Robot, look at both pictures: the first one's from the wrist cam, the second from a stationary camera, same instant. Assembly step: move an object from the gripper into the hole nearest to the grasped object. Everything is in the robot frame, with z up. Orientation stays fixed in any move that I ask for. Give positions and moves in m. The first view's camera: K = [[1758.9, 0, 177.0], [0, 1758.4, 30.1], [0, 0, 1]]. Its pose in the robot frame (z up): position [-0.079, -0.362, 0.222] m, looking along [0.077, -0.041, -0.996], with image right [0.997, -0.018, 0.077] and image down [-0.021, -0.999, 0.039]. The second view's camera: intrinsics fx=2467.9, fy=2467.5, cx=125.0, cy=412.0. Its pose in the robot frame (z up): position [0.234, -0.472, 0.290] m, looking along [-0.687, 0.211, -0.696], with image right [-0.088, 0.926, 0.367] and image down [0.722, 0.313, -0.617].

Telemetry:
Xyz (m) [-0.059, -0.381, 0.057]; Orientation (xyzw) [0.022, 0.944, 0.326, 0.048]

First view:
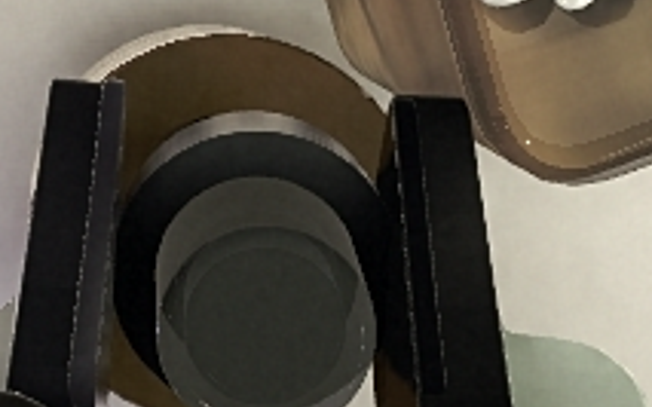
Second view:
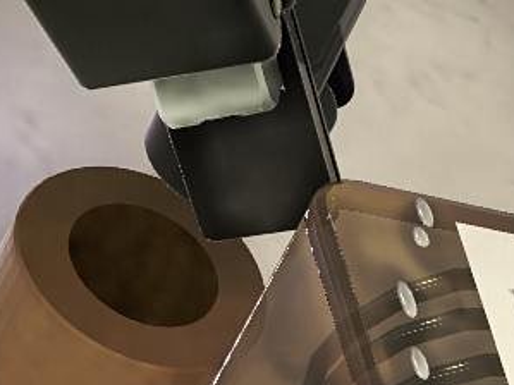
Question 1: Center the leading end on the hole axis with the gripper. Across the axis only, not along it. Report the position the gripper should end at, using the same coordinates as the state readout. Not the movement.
[-0.059, -0.384, 0.057]
